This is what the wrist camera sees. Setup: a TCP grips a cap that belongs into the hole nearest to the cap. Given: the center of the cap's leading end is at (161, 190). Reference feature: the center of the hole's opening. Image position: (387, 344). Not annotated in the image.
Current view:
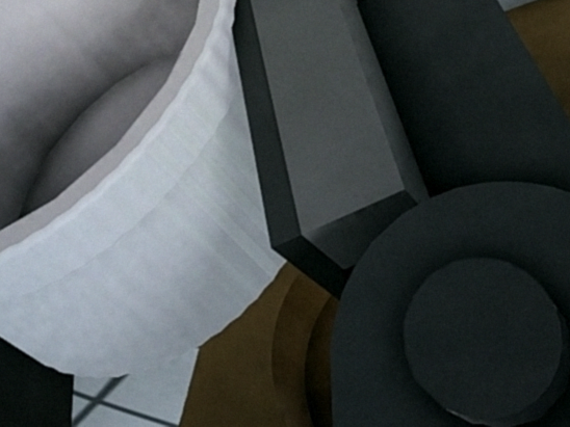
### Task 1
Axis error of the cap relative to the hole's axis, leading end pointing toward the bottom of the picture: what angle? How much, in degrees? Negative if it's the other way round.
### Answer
6
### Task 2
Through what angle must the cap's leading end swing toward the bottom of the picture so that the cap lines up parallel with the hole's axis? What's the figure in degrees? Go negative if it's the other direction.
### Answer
-6
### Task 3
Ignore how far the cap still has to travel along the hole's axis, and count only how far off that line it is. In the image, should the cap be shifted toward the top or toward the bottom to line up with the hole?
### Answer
Toward the top
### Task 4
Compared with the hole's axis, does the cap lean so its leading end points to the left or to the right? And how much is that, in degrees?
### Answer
0 degrees
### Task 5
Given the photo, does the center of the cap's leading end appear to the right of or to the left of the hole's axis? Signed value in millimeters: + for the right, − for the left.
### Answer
-1.6
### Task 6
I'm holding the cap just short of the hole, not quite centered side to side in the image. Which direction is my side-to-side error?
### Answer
Leftward.
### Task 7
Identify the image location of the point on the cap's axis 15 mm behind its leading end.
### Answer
(44, 77)
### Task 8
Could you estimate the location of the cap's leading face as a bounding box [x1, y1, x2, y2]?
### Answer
[13, 46, 334, 385]
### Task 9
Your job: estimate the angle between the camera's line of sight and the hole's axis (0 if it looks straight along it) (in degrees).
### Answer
26 degrees
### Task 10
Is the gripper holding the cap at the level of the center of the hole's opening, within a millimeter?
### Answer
no
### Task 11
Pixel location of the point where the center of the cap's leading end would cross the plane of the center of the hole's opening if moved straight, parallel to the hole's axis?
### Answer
(377, 361)
